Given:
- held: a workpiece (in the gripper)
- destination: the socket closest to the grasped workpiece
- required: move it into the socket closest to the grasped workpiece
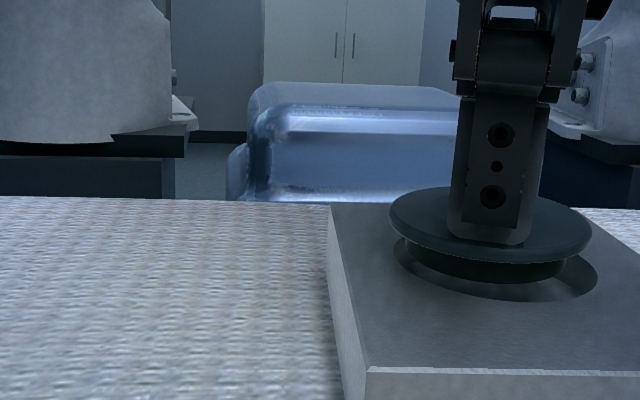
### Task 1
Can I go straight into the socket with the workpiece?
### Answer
No. Move the workpiece 3.0 mm to the right and 2.5 mm further from the camera. Then push it straight in.
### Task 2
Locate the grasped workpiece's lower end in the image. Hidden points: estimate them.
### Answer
(483, 251)
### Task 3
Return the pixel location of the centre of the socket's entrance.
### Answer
(491, 259)
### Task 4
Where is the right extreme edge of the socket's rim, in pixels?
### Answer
(597, 274)
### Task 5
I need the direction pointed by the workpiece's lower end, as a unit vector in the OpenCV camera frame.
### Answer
[-0.03, 0.95, 0.30]
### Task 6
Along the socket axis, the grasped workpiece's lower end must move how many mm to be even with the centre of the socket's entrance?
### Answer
3.0 mm
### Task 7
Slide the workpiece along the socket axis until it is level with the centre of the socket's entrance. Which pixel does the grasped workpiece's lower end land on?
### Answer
(482, 260)
